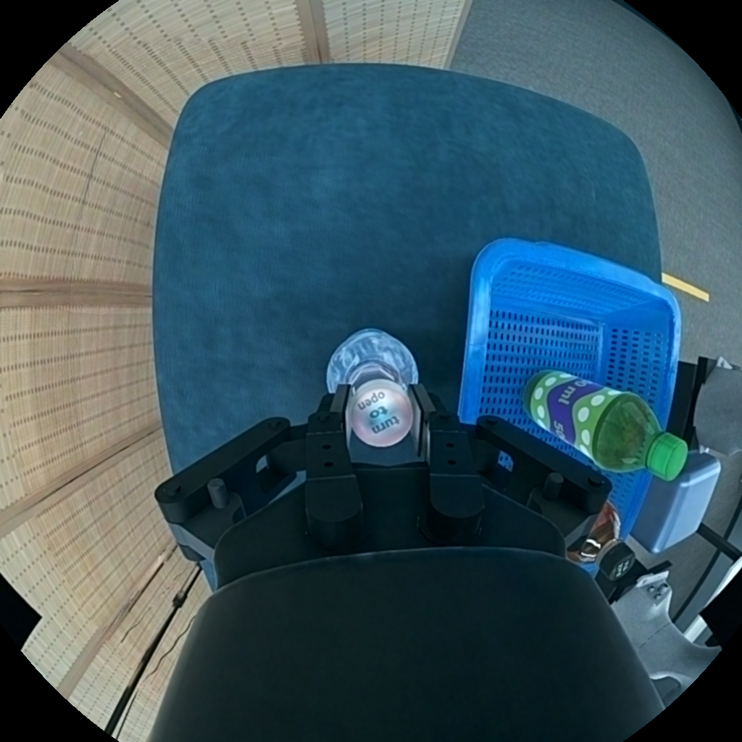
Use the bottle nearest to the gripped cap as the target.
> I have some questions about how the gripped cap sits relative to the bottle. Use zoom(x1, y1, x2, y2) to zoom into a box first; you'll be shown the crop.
zoom(320, 350, 440, 470)
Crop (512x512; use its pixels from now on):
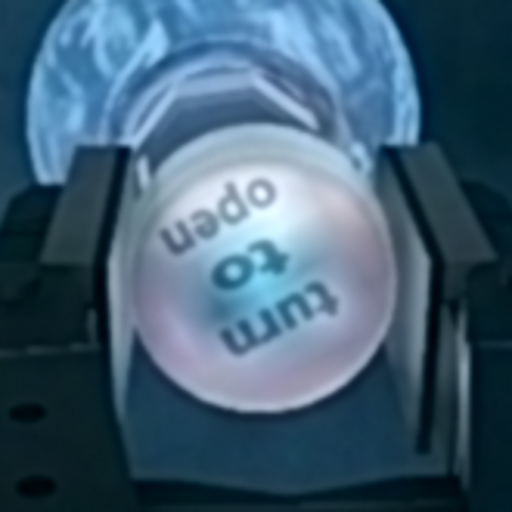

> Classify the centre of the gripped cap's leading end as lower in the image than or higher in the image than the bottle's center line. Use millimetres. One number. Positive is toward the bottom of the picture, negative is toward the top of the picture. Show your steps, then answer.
Leading end at [257, 250], bottle at [228, 186]
Gap along the axis ≈ 5.1 mm
Pushed straight on, it lands at [255, 239]
Its miss has a component of 52.8 px toward the bottom of the picture
Scale that way ≈ 7.84 px/mm
Offset = 52.8 / 7.84 = 6.7 mm
So: 6.7

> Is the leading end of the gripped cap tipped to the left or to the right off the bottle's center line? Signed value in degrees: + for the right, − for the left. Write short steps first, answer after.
Leading end at [257, 250]
10 mm back along its center line: [260, 272]
If it were straight, that would be at [260, 275]
The difference has a component of 0.3 px to the left
At about 8.92 px/mm, that's 0.3 / 8.92 = 0.0 mm
Its back end leans asin(0.0 / 10) = 0° that way
So: 0

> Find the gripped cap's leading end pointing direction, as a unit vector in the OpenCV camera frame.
[-0.01, -0.13, 0.99]

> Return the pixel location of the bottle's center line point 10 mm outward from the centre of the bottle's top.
[230, 206]

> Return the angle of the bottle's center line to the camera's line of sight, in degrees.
14 degrees
